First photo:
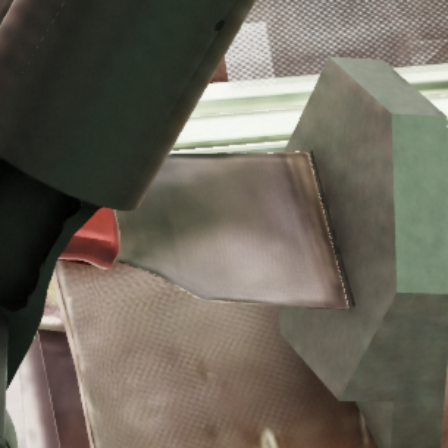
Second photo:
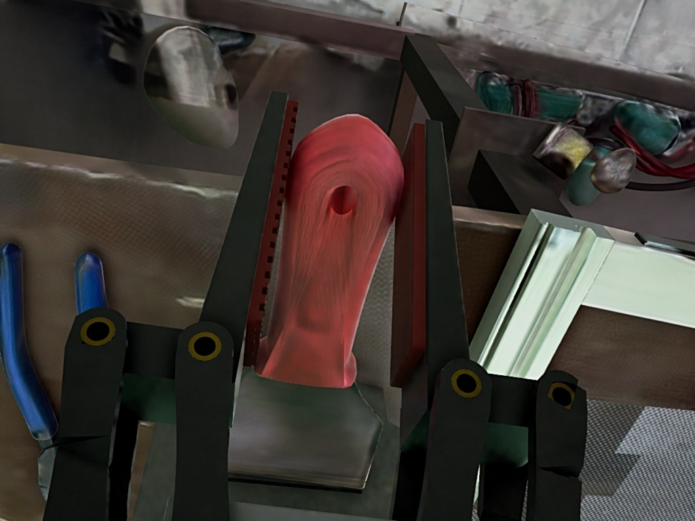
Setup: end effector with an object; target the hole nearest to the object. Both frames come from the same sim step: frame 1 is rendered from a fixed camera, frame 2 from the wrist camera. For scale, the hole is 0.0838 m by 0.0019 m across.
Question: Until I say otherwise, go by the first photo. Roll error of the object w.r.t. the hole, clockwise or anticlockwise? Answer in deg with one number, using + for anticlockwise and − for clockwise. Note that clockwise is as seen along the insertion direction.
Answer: -2

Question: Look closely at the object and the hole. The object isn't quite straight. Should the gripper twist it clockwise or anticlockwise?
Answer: anticlockwise

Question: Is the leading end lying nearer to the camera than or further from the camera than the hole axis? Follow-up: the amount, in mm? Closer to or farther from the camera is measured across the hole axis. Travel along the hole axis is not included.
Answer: Further, 2.7 mm

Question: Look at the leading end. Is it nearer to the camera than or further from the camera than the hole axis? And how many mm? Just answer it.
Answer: Further, 2.7 mm

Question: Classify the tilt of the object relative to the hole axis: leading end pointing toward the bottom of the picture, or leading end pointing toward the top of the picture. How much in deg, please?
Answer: Up, 1°

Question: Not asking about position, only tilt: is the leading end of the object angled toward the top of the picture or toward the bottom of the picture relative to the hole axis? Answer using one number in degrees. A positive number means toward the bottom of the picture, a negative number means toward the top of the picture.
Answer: -1

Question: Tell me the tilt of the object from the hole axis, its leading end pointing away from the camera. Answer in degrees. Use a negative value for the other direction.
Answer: 0

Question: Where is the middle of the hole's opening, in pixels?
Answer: [332, 227]

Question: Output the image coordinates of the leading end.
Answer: [328, 230]

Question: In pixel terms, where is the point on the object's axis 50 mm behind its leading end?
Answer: [216, 227]

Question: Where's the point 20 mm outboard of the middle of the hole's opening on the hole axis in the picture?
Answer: [287, 225]

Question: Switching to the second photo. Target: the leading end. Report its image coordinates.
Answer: [279, 477]

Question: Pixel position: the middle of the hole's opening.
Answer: [276, 483]

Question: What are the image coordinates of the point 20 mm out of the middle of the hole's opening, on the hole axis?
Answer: [280, 466]

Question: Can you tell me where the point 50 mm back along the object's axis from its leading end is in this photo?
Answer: [290, 427]

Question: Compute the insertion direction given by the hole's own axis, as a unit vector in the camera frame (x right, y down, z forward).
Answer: [-0.17, 0.66, 0.73]

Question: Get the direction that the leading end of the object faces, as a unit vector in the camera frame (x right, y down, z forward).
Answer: [-0.17, 0.67, 0.72]

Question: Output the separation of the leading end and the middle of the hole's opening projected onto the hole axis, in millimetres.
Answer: 0.6 mm

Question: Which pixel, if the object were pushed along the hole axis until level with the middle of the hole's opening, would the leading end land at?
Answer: [279, 478]

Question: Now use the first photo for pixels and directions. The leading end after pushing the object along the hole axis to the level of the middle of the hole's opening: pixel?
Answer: [329, 230]

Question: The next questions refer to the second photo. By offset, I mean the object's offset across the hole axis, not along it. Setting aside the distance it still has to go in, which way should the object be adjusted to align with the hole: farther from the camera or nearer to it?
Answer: Nearer
